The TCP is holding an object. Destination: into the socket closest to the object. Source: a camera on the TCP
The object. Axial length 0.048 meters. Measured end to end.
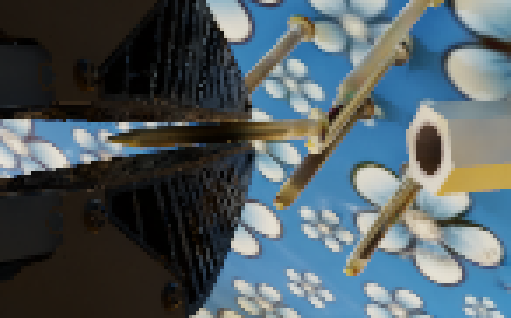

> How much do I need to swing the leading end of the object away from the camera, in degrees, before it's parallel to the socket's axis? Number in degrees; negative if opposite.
4
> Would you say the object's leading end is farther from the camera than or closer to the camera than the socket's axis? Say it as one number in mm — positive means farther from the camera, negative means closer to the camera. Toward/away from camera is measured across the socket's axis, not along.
2
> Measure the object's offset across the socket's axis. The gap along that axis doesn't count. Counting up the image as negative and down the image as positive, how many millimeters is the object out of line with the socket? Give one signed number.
-7 mm
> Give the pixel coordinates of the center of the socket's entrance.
(428, 149)
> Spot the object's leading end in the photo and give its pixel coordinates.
(326, 126)
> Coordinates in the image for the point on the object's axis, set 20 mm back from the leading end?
(241, 131)
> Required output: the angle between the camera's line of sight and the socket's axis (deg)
59
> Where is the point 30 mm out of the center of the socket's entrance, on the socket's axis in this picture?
(319, 157)
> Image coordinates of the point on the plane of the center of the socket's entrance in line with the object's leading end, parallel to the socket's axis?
(424, 121)
